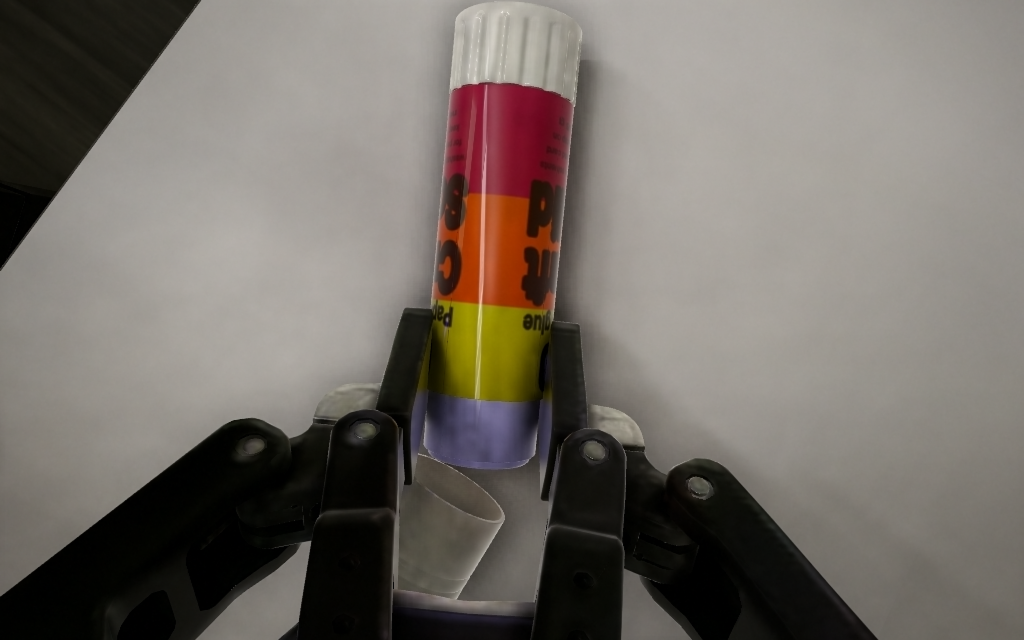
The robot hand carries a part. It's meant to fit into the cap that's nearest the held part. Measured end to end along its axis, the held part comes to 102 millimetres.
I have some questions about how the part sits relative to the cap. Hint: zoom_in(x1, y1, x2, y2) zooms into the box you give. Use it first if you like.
zoom_in(240, 10, 860, 630)
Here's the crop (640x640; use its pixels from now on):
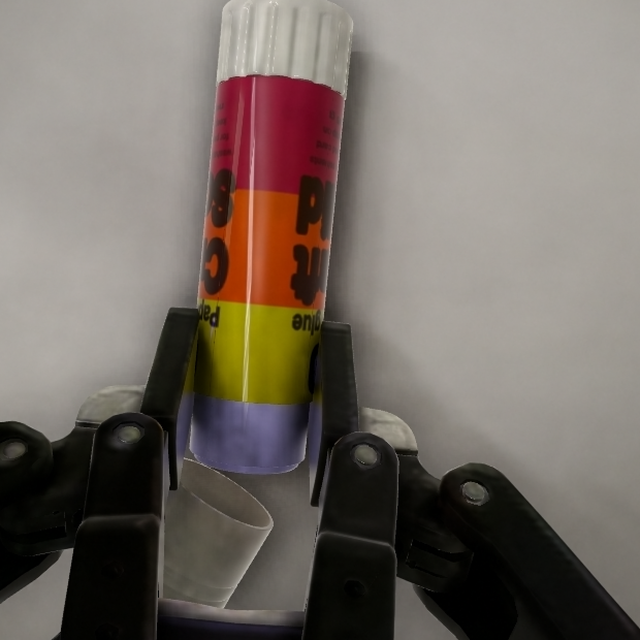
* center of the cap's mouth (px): (220, 491)
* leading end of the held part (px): (246, 460)
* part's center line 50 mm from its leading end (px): (266, 246)
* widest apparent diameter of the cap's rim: 118 px
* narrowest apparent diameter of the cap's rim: 32 px
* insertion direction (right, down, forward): [-0.52, 0.85, 0.02]
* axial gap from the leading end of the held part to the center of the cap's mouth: 8.9 mm
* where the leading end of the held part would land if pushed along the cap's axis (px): (226, 493)

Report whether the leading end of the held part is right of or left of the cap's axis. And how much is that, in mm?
right, 1.4 mm

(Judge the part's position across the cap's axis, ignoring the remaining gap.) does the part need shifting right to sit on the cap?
no

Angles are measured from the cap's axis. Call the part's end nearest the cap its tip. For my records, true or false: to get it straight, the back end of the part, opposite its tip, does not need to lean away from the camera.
False

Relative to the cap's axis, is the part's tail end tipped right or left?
left

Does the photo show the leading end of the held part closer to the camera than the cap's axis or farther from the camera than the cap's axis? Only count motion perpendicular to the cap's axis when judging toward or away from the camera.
farther

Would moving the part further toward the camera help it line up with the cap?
Yes
